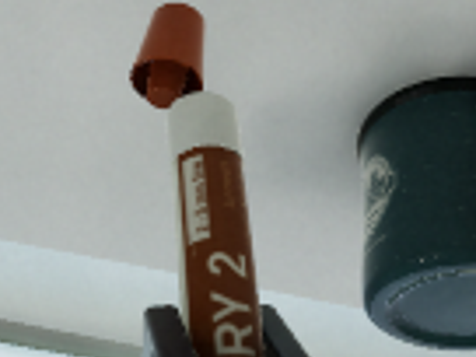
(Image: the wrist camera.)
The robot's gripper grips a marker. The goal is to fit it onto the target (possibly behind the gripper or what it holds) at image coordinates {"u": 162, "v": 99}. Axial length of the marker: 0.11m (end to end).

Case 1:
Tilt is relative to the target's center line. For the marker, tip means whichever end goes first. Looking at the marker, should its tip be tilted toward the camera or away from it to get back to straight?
toward
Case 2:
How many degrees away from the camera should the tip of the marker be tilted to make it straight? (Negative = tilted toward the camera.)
-3°
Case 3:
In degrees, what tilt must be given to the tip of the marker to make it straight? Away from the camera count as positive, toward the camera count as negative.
-3°
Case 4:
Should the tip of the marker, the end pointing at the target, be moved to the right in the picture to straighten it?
Yes
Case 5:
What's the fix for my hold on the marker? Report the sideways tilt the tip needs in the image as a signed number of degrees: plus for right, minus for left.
11°
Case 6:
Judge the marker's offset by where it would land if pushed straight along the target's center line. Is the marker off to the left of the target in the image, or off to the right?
It's off to the right.
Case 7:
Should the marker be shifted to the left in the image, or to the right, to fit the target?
It should be shifted to the left.
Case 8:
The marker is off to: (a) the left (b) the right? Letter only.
b
